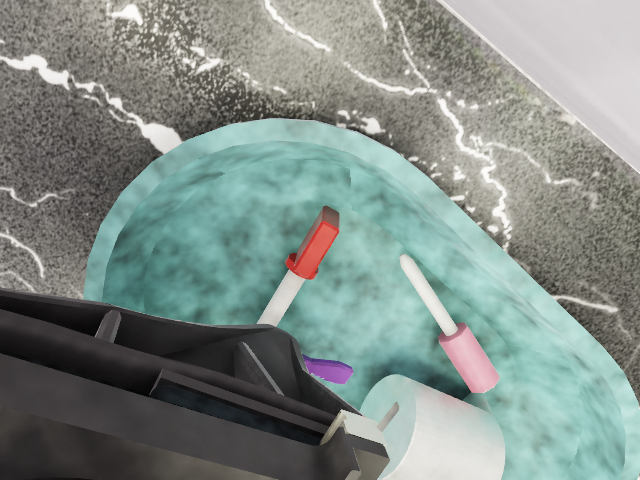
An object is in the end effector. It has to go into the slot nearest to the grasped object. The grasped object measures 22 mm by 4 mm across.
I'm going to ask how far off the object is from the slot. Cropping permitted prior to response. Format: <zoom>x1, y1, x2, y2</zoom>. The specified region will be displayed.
<zoom>280, 350, 400, 470</zoom>
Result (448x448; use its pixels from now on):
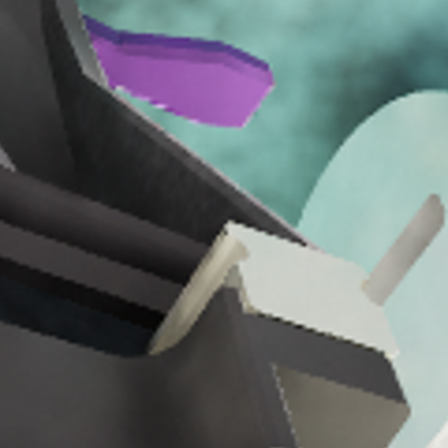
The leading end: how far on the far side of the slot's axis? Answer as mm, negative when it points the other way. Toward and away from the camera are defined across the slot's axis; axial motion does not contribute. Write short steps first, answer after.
Leading end at (221, 150), slot at (383, 279)
Gap along the axis ≈ 22.6 mm
Pushed straight in, it lands at (391, 218)
Its miss has a component of 11.2 px to the far side
Scale that way ≈ 5.1 px/mm
Offset = 11.2 / 5.1 = 2.2 mm
Answer: 2.2
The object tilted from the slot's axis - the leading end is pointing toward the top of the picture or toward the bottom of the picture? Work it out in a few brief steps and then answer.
Leading end at (221, 150)
10 mm back along its center line: (143, 116)
If it were straight, that would be at (142, 119)
The difference has a component of 3.4 px toward the top of the picture
At about 9.84 px/mm, that's 3.4 / 9.84 = 0.3 mm
Its back end leans asin(0.3 / 10) = 2° that way, so its leading end points toward the bottom of the picture
Answer: Down
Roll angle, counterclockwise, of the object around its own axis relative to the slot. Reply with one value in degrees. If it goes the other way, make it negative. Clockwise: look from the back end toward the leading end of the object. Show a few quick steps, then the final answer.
Across its leading end, its midline runs from (166, 227) to (277, 72)
Matched to the slot, that would run from (166, 224) to (278, 75)
So it's rolled about 3° counterclockwise
Answer: 3
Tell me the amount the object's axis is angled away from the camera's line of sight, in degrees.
63 degrees
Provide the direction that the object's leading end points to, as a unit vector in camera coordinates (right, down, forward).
[0.83, 0.46, 0.31]
